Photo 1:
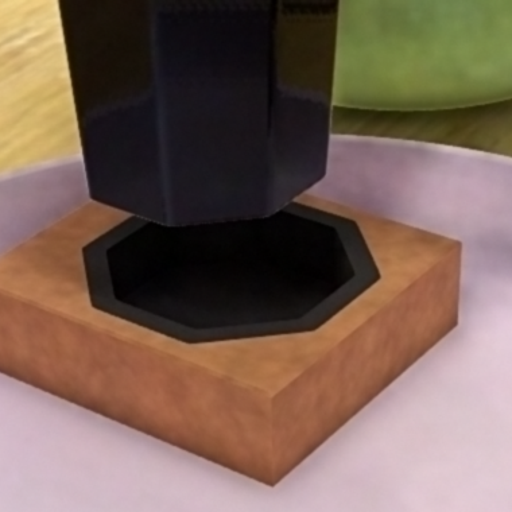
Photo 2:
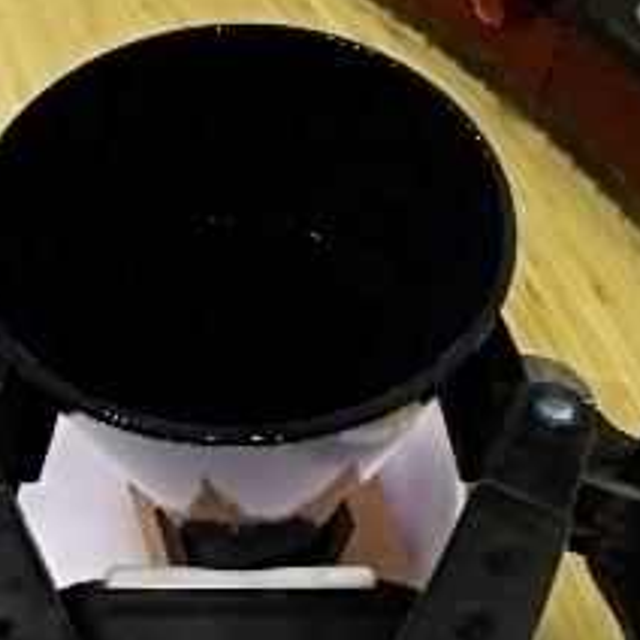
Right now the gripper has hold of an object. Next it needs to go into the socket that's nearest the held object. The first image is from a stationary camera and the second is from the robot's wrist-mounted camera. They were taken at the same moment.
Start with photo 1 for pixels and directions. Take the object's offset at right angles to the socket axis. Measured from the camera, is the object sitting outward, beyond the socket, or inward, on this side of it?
Inward
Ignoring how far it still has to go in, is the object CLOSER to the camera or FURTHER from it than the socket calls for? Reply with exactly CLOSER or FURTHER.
CLOSER
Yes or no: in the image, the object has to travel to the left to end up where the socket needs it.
No
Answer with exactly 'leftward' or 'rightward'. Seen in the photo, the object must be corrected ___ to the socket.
rightward
